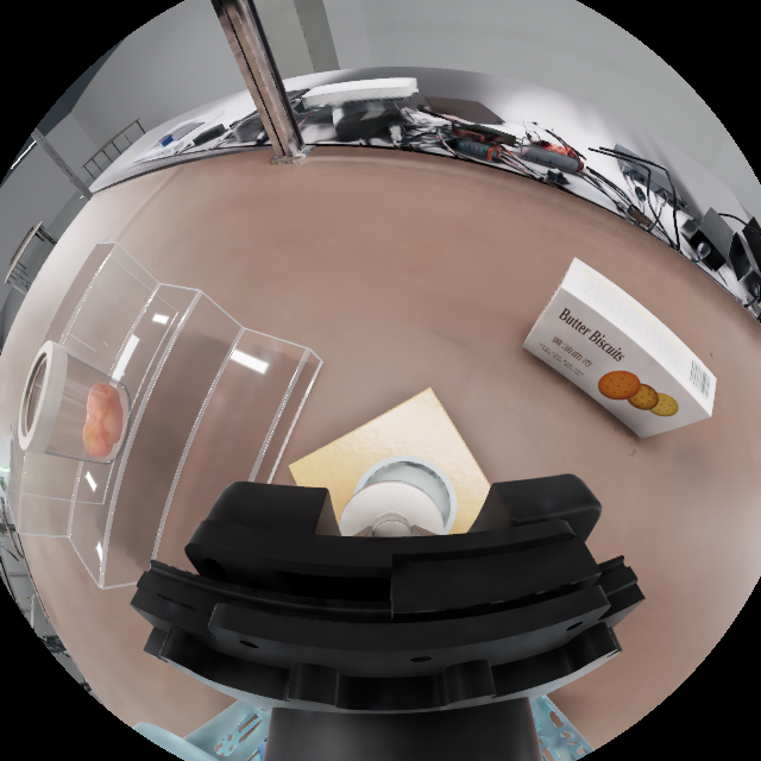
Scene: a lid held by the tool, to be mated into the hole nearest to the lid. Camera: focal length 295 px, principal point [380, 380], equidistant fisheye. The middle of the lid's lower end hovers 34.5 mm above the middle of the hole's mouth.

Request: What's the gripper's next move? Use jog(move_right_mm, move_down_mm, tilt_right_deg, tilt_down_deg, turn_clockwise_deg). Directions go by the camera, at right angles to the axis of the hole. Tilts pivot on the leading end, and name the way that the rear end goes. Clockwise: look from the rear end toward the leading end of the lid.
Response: jog(5.8, -11.6, -7, 1, 0)
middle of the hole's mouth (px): [404, 506]
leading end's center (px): [391, 531]
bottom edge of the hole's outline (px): [404, 550]
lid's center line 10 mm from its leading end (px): [391, 534]
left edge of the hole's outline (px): [358, 506]
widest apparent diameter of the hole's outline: 92 px
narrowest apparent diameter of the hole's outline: 89 px
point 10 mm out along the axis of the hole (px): [403, 507]
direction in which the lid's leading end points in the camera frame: [0.01, 0.34, 0.94]
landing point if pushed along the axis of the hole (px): [395, 522]
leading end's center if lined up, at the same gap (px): [401, 512]
